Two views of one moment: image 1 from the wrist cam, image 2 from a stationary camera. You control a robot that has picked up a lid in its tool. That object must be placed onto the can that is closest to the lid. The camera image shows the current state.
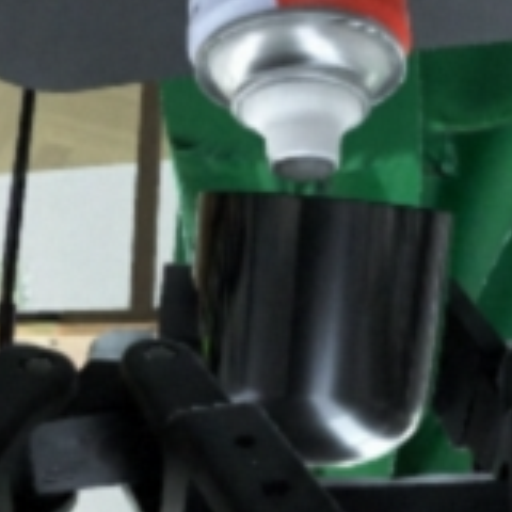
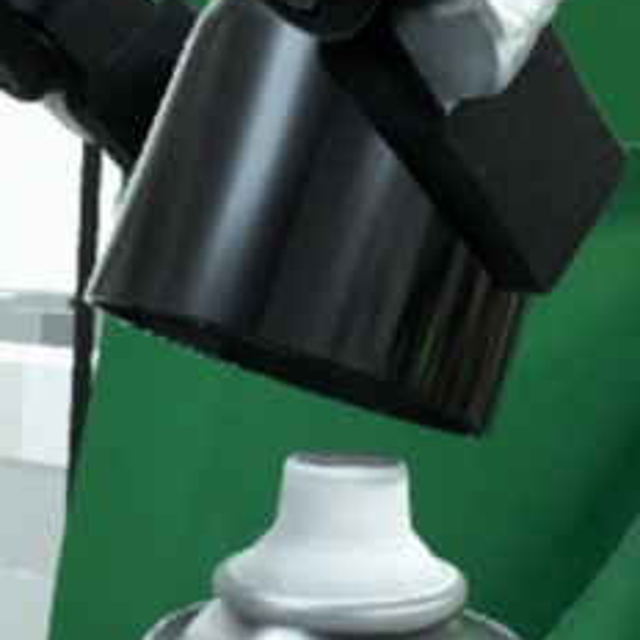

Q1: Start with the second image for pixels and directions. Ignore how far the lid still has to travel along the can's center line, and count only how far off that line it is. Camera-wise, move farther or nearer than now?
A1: Farther
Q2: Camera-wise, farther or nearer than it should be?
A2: Nearer
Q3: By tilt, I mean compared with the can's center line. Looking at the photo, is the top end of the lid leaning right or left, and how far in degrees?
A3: Right, 16°
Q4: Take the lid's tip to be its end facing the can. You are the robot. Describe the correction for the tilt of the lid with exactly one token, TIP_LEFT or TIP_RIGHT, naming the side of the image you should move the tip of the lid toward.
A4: TIP_RIGHT
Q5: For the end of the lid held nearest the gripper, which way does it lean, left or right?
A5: right
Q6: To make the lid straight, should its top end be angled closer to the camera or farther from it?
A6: It should be angled closer to the camera.
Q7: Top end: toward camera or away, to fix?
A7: toward
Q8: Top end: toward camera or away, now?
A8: away
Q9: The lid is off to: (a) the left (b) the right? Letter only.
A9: a
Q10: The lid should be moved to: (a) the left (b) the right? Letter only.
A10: b
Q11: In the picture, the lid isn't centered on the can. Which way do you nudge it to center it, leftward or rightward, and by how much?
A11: Rightward, 7.8 mm
